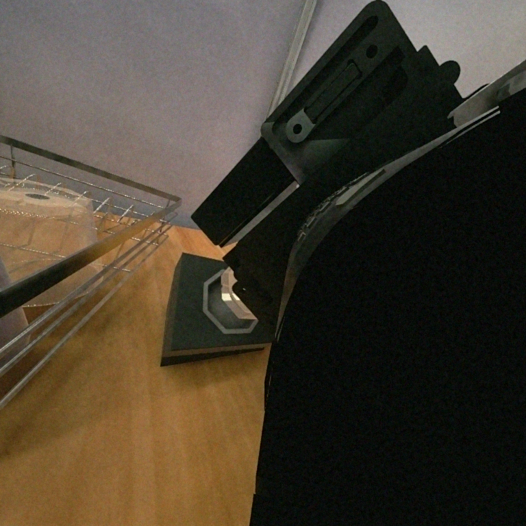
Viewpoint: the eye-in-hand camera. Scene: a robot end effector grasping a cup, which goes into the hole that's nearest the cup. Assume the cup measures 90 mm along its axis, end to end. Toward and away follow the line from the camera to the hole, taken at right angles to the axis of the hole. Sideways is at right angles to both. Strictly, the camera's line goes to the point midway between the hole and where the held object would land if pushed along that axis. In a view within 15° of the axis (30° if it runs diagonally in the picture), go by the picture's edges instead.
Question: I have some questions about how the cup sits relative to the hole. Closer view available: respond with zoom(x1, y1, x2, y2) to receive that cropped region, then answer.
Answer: zoom(190, 250, 300, 360)
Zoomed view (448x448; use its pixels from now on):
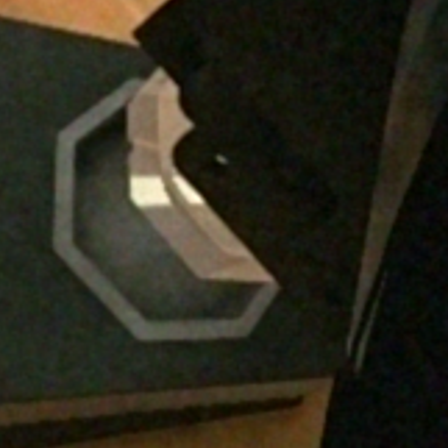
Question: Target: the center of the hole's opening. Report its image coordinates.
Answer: [186, 200]
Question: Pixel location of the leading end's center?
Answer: [227, 168]
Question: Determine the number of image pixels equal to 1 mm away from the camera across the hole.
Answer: 2.9
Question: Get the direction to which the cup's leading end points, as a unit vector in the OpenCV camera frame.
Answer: [-0.65, 0.48, 0.59]
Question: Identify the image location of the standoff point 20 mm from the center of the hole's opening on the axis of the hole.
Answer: [220, 174]
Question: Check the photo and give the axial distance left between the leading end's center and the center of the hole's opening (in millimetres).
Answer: 17.6
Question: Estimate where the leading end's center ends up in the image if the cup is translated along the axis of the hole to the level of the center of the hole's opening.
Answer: [197, 191]
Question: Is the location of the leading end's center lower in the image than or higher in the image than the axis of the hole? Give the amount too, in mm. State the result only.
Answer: 0.2 mm higher
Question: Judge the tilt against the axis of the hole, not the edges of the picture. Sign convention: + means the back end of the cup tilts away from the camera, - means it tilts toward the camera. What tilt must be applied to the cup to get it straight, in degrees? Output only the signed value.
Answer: -4.9
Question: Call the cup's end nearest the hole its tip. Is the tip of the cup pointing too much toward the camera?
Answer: Yes
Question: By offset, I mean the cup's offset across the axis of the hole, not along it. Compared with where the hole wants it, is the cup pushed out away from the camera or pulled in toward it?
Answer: Pushed out
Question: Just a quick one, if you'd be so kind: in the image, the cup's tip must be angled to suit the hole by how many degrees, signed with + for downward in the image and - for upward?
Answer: +3.5°
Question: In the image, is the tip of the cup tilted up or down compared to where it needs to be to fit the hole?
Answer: up
